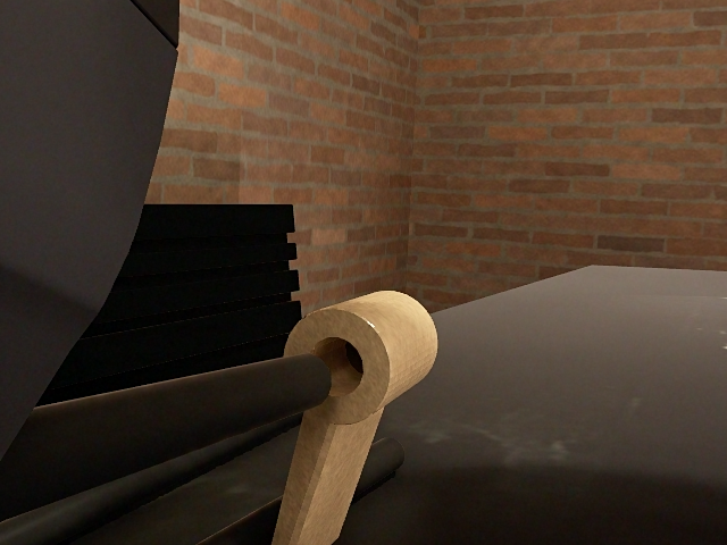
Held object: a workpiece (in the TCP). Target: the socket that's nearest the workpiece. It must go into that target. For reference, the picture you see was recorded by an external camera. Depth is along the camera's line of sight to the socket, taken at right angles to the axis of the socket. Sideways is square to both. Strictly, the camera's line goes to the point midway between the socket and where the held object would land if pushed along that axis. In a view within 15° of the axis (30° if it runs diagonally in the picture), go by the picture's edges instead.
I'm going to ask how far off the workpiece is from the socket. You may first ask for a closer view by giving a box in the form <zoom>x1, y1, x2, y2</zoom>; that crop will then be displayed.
<zoom>170, 280, 360, 470</zoom>
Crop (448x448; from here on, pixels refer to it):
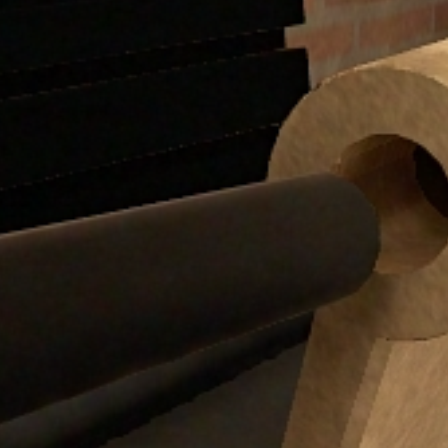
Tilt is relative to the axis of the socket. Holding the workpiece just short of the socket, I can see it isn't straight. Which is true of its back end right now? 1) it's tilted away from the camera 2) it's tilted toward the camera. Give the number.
2
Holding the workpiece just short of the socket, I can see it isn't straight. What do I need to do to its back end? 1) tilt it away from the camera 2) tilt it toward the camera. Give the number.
1
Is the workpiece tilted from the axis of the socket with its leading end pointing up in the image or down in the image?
down
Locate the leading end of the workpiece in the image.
[328, 234]
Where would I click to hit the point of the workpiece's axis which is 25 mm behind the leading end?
[210, 268]
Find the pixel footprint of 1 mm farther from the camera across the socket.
8.1
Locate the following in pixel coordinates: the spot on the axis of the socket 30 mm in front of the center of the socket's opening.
[260, 267]
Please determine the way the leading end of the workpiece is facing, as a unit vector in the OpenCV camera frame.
[0.36, 0.01, 0.93]
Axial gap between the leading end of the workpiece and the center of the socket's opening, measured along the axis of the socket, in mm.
14.6 mm
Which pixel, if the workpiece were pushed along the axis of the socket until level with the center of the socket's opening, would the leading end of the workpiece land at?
[386, 206]
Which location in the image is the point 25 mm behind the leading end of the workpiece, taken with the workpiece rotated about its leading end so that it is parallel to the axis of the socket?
[207, 294]
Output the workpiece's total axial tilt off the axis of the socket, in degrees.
6
